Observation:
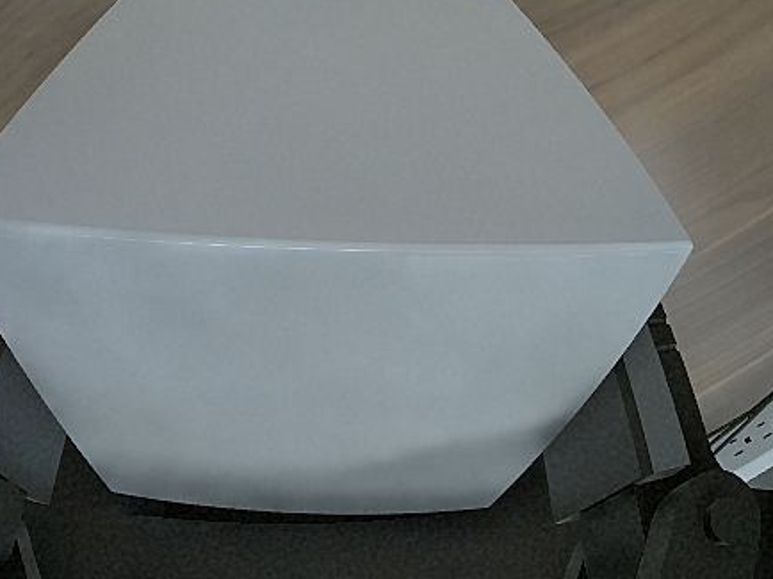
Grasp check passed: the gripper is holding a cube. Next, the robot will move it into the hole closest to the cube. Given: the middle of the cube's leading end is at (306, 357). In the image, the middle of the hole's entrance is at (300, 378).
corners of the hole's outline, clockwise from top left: (170, 270), (425, 270), (486, 508), (118, 512)
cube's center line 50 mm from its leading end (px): (318, 154)
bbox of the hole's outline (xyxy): [118, 270, 486, 512]
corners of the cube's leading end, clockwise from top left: (178, 236), (443, 246), (489, 508), (110, 492)
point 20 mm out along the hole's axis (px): (302, 316)

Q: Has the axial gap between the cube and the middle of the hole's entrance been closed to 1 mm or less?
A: no
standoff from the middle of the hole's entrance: 7.9 mm
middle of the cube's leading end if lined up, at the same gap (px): (301, 355)
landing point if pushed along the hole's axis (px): (306, 380)
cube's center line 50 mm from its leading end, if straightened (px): (314, 138)

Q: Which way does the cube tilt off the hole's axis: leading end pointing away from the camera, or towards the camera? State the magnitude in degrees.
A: away, 5.0°

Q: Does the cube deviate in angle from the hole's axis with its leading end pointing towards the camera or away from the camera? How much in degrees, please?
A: away, 5.0°

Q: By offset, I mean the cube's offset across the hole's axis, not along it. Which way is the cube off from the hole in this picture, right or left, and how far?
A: Right, 1.1 mm

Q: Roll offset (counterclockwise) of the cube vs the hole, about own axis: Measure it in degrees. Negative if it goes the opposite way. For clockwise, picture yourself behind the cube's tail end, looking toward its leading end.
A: -3.1

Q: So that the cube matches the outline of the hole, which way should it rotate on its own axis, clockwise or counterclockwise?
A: counterclockwise

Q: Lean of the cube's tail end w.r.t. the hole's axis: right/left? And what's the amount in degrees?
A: right, 0.6°

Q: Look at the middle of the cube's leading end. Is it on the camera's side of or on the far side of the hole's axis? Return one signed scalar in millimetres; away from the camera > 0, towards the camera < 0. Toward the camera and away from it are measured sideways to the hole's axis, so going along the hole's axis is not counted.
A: -0.5
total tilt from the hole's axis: 5.0°
